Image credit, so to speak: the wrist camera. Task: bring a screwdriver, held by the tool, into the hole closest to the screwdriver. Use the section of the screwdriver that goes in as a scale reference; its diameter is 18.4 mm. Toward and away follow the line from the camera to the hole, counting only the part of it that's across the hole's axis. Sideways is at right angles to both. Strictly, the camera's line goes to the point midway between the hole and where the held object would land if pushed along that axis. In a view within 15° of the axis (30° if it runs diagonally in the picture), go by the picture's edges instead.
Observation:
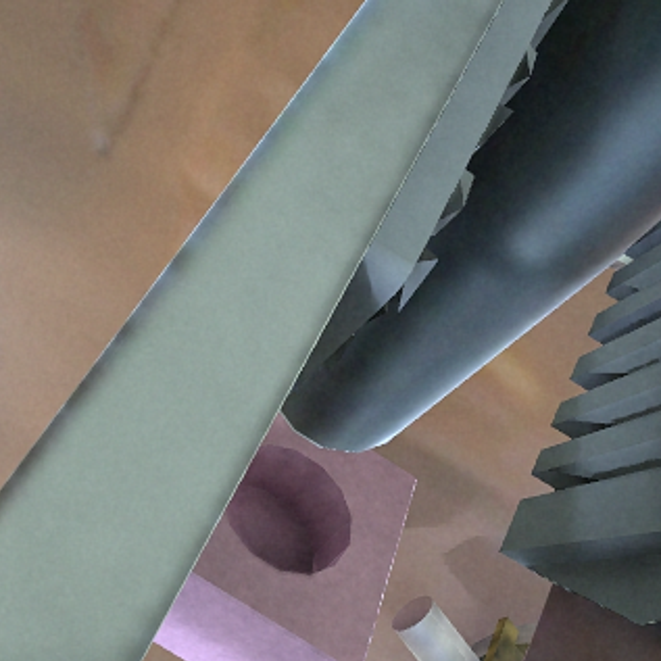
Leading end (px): (327, 394)
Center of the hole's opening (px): (288, 506)
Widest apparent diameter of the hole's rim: 145 px
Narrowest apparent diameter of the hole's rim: 110 px
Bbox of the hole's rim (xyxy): [222, 445, 350, 573]
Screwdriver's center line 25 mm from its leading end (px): (430, 278)
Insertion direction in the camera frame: [-0.43, 0.59, 0.68]
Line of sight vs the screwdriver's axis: 37 deg
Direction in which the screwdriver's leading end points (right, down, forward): [-0.34, 0.47, 0.81]
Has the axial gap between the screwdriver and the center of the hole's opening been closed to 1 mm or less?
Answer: No
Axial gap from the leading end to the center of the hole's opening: 33.2 mm
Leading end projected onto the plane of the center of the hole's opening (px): (221, 523)
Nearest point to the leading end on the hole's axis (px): (401, 383)
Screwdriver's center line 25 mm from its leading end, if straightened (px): (445, 252)
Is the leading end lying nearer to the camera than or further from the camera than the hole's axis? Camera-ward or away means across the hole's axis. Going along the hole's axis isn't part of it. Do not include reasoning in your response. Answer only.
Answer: Nearer
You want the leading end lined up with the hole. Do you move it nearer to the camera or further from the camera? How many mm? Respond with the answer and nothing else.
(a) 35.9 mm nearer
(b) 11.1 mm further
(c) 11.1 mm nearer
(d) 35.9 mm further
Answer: b
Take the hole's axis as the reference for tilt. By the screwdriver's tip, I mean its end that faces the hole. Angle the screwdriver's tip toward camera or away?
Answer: toward
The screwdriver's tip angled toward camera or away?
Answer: away
